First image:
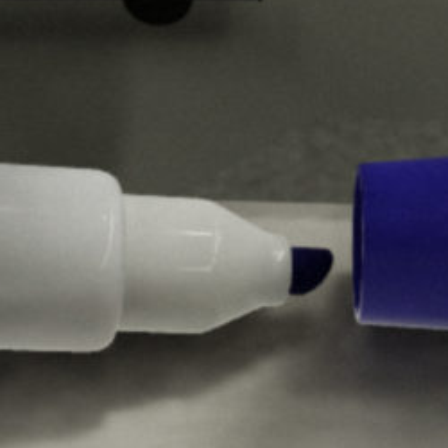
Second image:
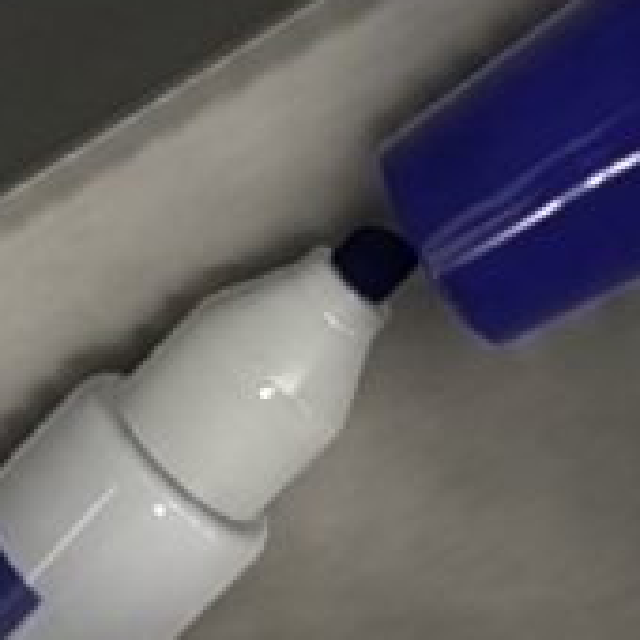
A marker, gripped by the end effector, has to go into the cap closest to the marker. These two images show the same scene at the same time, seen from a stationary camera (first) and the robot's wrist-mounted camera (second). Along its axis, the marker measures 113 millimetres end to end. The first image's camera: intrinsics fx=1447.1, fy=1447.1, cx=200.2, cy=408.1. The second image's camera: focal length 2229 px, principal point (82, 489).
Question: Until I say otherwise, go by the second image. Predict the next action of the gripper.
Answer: Tilt the marker's tail end 14 deg toward the top of the picture and 5 deg to the far side, pivoting on its leading end. Shift the marker 2 mm toward the bottom of the picture and 2 mm to the near side. Then slide it straight in.
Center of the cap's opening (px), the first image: (357, 244)
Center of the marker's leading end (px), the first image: (330, 264)
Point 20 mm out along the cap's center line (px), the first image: (151, 245)
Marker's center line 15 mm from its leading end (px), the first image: (182, 256)
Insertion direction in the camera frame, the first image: [1.00, 0.00, -0.04]
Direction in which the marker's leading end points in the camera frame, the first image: [0.98, 0.02, 0.22]
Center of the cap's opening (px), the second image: (444, 244)
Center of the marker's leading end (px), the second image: (405, 236)
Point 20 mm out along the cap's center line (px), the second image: (199, 393)
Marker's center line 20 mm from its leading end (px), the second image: (203, 442)
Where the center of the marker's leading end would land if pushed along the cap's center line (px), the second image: (437, 216)
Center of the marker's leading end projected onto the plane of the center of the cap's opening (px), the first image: (355, 263)

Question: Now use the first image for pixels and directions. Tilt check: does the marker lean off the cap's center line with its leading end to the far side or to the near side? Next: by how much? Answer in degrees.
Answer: 15 deg to the far side

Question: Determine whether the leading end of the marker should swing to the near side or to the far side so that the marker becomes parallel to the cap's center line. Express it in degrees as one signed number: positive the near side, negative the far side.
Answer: 15
